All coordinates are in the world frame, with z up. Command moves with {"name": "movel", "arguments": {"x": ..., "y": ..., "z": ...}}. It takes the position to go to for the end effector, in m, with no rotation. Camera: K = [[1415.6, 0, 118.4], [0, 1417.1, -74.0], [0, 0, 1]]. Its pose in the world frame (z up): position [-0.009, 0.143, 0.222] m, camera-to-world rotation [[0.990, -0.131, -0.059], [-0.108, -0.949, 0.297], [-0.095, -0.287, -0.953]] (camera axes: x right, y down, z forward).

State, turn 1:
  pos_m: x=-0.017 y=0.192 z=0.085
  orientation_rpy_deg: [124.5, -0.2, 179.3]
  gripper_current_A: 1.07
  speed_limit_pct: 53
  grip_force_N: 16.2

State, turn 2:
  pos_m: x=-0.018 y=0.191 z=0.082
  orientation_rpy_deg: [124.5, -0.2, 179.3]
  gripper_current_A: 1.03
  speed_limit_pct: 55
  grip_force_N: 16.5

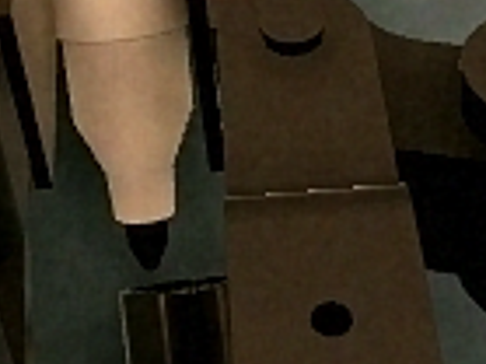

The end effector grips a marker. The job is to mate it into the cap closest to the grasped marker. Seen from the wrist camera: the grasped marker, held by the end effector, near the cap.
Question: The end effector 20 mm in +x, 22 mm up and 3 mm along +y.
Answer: {"name": "movel", "arguments": {"x": 0.002, "y": 0.194, "z": 0.104}}
